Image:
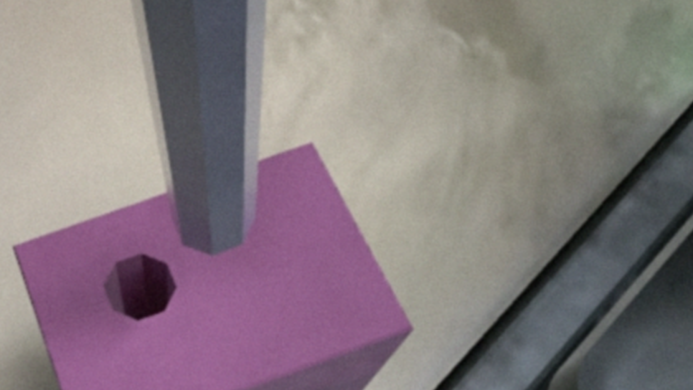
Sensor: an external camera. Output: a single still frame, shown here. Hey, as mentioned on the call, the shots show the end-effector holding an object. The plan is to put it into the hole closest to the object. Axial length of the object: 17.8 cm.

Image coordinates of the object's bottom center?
[213, 221]
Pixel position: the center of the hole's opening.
[139, 286]
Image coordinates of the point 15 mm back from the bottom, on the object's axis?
[206, 124]
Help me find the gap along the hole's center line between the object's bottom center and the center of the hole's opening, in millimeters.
19
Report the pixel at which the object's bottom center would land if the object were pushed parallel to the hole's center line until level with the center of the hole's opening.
[205, 306]
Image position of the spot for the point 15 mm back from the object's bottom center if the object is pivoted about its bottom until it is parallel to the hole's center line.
[223, 113]
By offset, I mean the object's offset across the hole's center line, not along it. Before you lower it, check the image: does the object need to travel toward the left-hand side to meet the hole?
Yes
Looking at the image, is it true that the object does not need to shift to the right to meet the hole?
Yes
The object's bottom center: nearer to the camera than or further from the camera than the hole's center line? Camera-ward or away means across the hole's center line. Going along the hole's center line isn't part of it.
nearer
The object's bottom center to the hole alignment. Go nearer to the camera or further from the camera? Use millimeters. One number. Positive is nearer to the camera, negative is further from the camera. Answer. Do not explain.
-3
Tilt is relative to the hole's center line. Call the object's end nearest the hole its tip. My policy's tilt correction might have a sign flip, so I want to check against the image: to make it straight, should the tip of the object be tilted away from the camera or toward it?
The tip should be tilted toward the camera.
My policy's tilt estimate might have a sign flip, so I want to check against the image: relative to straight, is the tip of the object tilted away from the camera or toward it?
The tip is tilted away from the camera.
